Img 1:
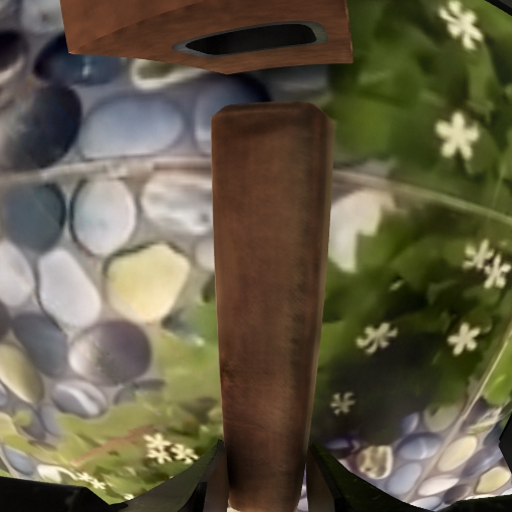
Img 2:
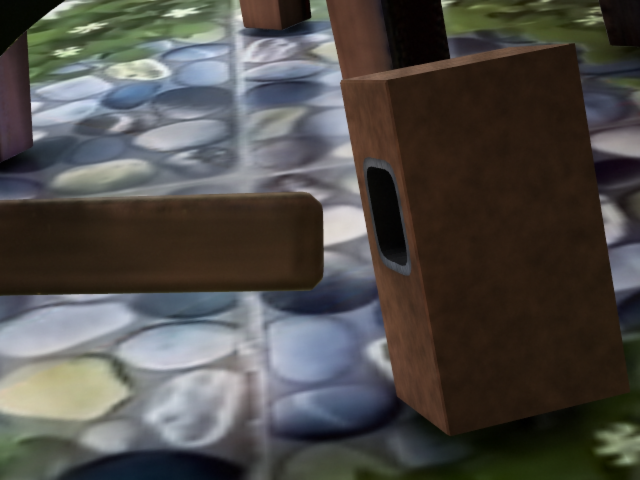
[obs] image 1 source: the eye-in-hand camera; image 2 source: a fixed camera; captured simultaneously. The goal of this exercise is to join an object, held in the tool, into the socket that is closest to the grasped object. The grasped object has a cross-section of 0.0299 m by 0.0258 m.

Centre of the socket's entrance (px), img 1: (253, 40)
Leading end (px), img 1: (275, 109)
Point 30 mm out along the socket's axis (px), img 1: (267, 143)
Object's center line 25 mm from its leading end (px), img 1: (274, 196)
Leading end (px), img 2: (317, 240)
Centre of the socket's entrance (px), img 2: (386, 215)
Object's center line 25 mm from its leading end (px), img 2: (224, 241)
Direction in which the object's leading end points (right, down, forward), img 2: [0.99, -0.01, 0.14]
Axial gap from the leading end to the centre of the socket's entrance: 20.6 mm
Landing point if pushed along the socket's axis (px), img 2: (390, 224)
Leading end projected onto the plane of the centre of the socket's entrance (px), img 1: (266, 40)
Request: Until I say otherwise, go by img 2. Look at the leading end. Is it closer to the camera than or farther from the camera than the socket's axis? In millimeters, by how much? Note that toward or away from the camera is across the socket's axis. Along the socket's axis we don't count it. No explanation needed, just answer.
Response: 2.3 mm closer
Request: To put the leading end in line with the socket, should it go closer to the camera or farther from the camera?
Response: Farther
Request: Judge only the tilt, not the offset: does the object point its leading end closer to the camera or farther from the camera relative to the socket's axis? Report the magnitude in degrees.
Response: 3° closer
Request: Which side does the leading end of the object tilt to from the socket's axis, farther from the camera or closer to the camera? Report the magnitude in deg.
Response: 3° closer
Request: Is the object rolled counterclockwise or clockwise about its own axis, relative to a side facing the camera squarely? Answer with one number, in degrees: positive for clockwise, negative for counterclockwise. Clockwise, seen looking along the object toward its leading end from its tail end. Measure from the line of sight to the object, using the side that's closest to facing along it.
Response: +4
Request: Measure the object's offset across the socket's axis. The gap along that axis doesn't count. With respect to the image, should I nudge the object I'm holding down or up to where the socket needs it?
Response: up
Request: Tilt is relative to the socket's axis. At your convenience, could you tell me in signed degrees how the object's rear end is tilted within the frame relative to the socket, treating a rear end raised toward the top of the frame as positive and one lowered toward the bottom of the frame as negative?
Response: +11°
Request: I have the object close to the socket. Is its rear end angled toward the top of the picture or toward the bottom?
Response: Top
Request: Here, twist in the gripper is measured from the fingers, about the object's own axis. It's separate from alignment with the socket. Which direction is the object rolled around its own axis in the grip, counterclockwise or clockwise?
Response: Counterclockwise
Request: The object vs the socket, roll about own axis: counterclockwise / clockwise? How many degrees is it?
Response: 3° counterclockwise
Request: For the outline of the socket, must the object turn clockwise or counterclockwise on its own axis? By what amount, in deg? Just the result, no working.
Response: 3° clockwise
